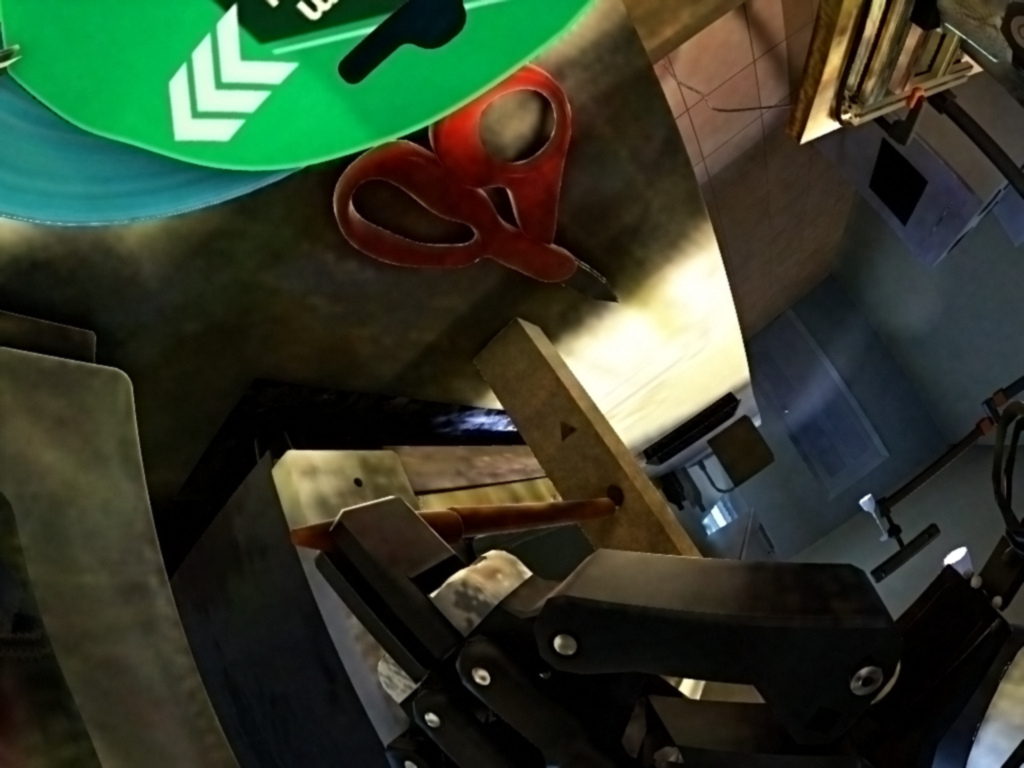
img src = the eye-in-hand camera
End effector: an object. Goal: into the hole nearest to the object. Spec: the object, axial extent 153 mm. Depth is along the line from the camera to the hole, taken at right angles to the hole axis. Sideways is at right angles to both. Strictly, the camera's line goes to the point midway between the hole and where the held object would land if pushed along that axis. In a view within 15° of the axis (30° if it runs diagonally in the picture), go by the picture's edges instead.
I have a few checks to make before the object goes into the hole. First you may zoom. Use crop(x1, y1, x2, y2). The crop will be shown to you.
crop(550, 450, 650, 550)
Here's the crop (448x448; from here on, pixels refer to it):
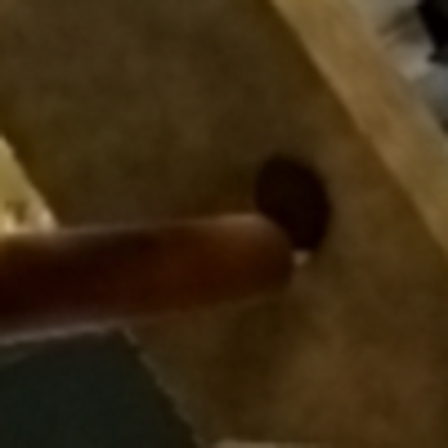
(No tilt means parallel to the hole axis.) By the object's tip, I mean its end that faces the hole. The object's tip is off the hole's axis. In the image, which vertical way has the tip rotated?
Down
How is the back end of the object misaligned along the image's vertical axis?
Tilted up
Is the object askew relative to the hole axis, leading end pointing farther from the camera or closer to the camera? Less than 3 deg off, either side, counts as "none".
closer
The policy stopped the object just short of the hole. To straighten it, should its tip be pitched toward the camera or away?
Its tip should be pitched away from the camera.
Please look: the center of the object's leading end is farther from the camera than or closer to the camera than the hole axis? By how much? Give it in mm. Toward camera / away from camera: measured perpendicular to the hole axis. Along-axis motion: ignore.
farther, 2 mm
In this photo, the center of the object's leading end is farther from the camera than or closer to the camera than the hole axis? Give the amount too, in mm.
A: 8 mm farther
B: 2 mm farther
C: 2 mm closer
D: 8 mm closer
B
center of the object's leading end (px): x=262, y=259
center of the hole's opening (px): x=275, y=208
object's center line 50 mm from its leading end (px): x=8, y=293
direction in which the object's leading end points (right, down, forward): [0.59, 0.17, 0.79]
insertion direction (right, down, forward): [0.51, 0.10, 0.86]
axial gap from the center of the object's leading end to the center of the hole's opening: 3 mm
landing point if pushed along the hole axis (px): x=271, y=255
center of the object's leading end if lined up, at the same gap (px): x=265, y=211
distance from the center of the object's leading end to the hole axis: 5 mm
